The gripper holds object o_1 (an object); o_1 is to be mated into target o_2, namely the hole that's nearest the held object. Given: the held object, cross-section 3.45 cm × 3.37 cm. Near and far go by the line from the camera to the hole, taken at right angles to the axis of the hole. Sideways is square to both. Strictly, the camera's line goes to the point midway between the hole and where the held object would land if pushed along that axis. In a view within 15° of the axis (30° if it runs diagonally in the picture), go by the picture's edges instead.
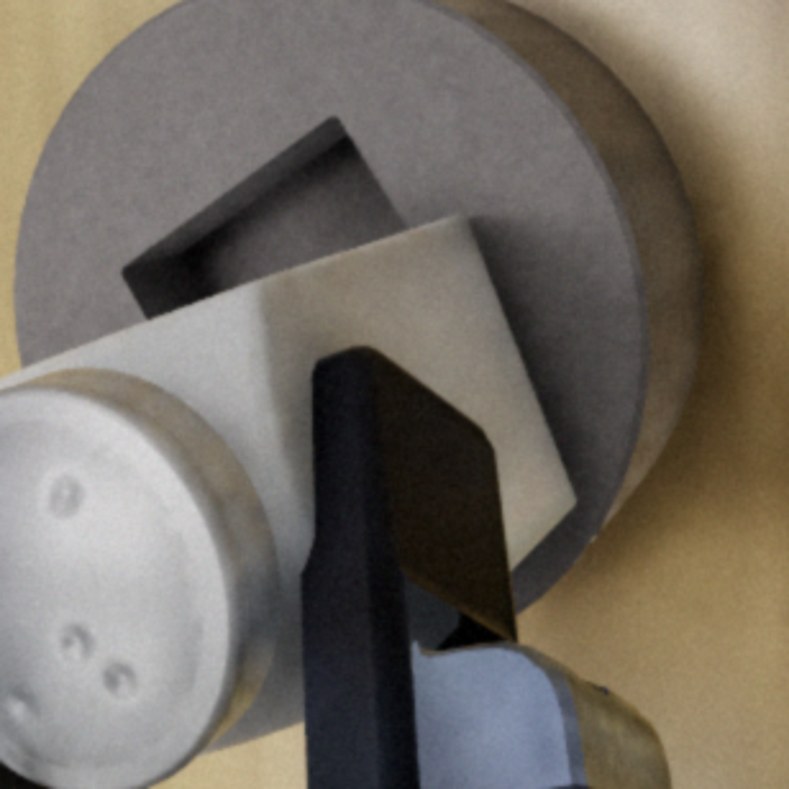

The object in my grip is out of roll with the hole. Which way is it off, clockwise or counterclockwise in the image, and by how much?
Clockwise, by 12°.
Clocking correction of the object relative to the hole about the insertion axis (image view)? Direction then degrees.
CCW 12 deg
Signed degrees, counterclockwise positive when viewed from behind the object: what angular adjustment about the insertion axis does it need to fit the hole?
+12
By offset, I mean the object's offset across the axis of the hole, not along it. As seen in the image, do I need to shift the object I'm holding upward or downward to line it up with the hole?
upward
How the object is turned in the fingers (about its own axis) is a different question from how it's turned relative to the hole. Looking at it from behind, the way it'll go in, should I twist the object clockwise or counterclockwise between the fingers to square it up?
counterclockwise
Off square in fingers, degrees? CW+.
+2°
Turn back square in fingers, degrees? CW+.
-2°
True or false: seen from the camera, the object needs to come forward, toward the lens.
False
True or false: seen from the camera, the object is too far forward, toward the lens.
True
